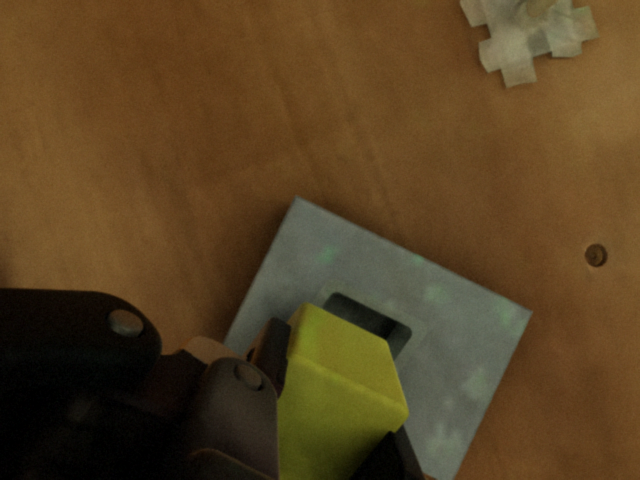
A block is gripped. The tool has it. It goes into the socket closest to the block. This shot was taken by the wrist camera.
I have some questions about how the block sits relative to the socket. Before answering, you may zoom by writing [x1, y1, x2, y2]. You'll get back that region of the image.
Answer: [210, 110, 580, 480]
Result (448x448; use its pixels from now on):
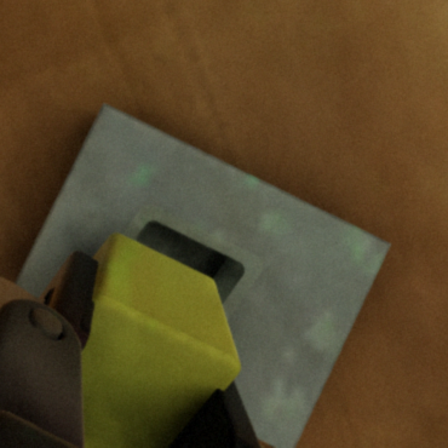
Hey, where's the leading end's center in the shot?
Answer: (131, 298)
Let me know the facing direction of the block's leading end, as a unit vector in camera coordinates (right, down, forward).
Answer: [0.04, -0.17, 0.99]
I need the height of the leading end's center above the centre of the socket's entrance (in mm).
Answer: 9.4 mm
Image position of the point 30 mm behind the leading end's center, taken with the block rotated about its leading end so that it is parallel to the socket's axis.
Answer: (133, 344)
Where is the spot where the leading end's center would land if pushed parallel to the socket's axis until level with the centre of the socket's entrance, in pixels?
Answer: (130, 287)
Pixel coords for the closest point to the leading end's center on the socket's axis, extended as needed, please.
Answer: (169, 297)
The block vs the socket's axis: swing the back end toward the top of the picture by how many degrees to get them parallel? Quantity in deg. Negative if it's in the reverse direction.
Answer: 11
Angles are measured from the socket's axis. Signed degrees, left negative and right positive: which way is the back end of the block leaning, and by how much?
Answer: -3°
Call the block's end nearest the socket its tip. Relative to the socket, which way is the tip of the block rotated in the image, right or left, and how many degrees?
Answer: Right, 3 degrees
